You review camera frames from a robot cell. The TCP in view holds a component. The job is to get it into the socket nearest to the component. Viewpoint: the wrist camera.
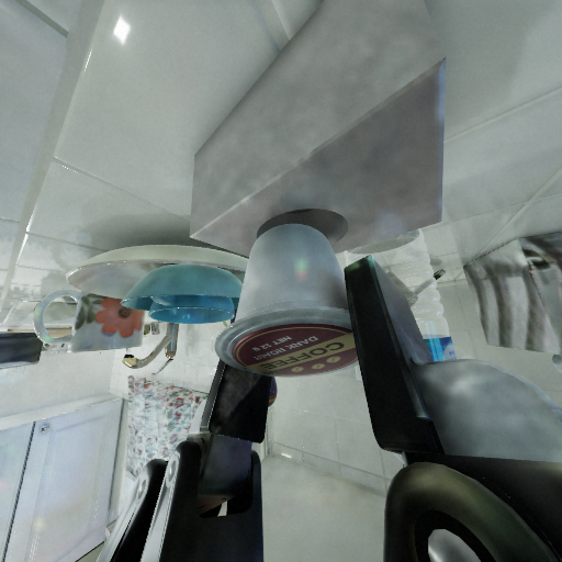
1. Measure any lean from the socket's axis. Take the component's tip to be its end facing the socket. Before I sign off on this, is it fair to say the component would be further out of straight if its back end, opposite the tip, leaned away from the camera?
No
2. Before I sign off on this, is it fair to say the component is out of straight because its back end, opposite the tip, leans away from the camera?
No
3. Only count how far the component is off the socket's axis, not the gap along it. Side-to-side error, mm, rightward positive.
-6 mm
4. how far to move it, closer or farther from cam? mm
closer, 3 mm
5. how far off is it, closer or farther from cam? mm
farther, 3 mm
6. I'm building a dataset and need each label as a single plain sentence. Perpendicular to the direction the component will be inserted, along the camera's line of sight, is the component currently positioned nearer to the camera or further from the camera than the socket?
It is positioned further from the camera.
